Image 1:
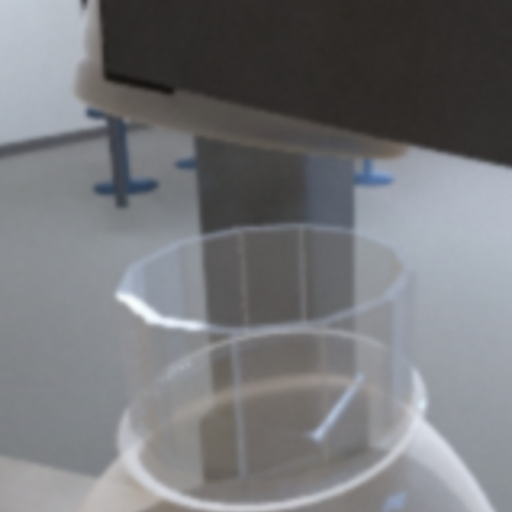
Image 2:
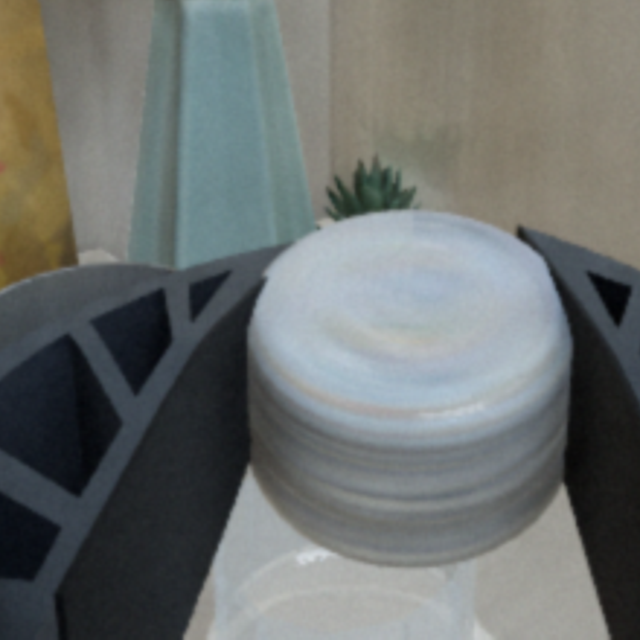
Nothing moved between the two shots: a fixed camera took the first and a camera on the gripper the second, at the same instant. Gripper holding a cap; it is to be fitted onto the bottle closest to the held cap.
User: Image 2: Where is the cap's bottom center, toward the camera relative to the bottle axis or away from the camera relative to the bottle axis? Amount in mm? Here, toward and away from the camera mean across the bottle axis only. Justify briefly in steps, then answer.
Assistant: Image 2: bottom at (409, 424), bottle at (344, 529)
Image 1: bottom at (255, 125), bottle at (275, 267)
Let g be the gap along the axis, d the offset away from image 2's camera, and s the offset to the right in image 2
s ≈ 8.5 mm
In image 2 it looks 11.7 mm out along the axis: 0.76 g + 0.65 d - 0.03 s = 11.7
In image 1 it looks -1.8 mm across the axis (right is positive): -0.95 d - 0.32 s = -1.8
Solving: g = 16.6 mm, d = -1.0 mm
So: Toward, 1.0 mm
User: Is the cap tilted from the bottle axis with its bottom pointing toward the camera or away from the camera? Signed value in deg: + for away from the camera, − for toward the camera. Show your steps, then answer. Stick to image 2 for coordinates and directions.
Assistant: If it were straight, the cap would be seen about 55° from end-on
It's seen about 44° from end-on
Its back end leans 55 - 44 = 11° toward the camera, so its bottom points away from the camera
So: 11
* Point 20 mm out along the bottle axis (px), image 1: (268, 107)
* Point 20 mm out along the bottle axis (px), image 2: (343, 396)
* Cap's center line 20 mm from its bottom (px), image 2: (411, 299)
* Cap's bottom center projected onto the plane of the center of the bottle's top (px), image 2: (407, 534)
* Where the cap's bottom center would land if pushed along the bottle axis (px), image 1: (261, 246)
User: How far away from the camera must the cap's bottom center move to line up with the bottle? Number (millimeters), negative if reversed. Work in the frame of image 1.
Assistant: -8.4
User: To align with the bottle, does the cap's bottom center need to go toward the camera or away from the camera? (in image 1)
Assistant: Toward
